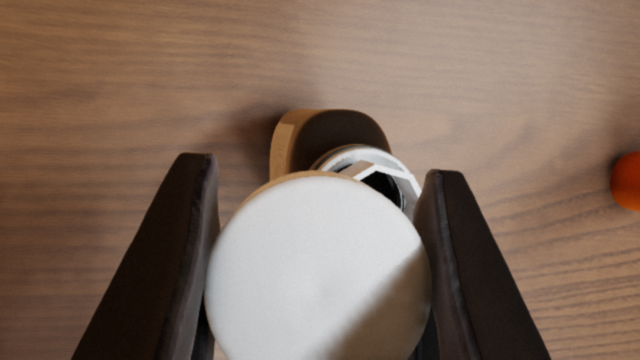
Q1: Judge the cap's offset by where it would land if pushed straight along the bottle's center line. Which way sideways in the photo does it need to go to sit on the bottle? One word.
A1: right
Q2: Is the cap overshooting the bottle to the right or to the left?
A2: left
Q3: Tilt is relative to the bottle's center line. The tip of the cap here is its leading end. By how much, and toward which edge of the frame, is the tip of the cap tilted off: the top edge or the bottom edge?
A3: 4.9° toward the bottom edge
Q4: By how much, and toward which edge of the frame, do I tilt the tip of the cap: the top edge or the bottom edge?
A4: 4.9° toward the top edge
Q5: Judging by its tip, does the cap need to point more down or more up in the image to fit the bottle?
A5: up
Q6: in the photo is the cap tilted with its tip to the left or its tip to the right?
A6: right
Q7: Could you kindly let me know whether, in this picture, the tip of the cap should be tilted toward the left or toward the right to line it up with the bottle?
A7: The tip should be tilted toward the left.
